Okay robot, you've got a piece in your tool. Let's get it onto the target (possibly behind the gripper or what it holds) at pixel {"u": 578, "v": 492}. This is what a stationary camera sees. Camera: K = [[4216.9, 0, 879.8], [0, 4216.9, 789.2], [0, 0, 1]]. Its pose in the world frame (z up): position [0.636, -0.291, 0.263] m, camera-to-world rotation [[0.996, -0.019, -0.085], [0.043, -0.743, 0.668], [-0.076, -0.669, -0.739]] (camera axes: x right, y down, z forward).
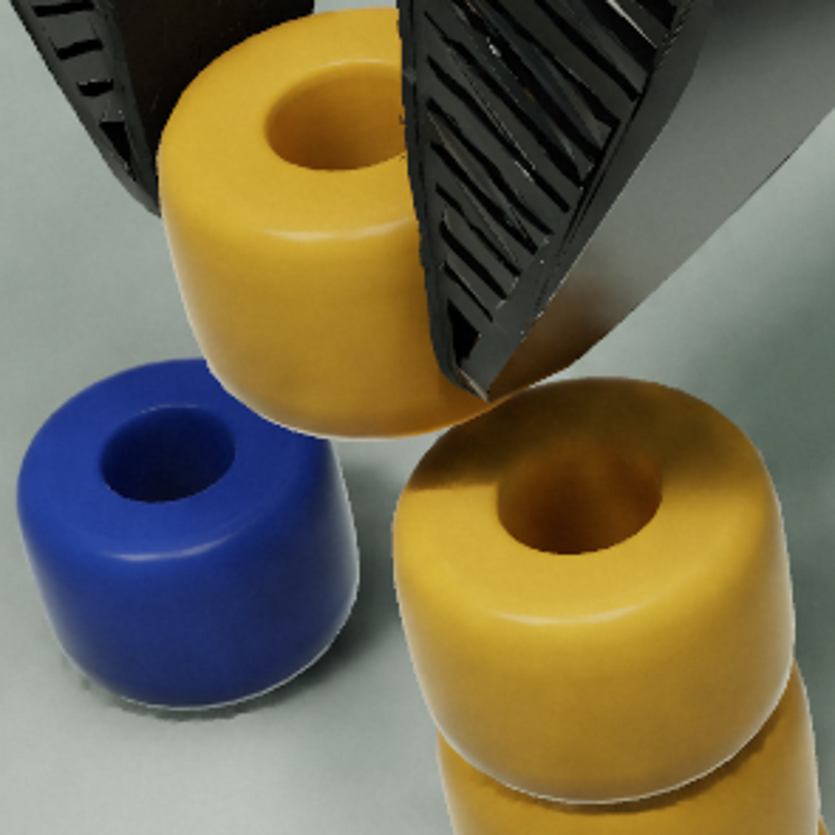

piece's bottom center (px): [393, 326]
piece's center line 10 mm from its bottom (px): [370, 217]
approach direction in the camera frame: [0.08, 0.67, 0.74]
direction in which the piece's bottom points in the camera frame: [0.07, 0.68, 0.73]
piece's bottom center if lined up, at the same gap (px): [567, 433]
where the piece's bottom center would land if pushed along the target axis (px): [406, 385]
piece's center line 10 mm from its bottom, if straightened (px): [370, 218]
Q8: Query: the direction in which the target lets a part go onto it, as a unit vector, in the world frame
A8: [0.00, 0.00, -1.00]
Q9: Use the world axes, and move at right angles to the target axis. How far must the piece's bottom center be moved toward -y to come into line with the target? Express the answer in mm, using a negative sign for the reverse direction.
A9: 11.7
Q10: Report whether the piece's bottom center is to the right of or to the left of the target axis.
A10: left
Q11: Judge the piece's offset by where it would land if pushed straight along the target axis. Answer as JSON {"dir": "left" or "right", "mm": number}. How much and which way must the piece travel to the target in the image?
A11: {"dir": "right", "mm": 10.6}
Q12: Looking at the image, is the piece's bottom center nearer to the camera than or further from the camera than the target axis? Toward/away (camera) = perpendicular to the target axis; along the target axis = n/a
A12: further
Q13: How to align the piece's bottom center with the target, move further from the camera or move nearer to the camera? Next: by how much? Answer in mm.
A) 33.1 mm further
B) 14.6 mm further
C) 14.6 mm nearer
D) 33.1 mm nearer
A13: C
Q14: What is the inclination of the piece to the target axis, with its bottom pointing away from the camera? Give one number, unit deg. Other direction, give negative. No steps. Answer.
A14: -0.6
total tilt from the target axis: 0.7 degrees
